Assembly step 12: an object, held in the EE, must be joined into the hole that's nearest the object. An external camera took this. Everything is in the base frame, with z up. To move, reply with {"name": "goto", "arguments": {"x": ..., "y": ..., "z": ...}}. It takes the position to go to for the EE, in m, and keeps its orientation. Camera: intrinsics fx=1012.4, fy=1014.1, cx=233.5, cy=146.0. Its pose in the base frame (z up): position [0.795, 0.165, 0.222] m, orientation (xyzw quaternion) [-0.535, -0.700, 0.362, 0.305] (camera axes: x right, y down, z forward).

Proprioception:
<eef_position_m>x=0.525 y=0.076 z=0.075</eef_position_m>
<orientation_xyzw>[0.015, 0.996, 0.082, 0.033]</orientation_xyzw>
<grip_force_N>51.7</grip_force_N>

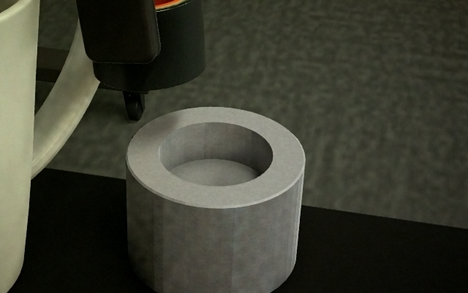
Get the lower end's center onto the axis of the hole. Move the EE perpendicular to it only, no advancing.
{"name": "goto", "arguments": {"x": 0.530, "y": 0.100, "z": 0.075}}
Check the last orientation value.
[0.015, 0.996, 0.082, 0.033]
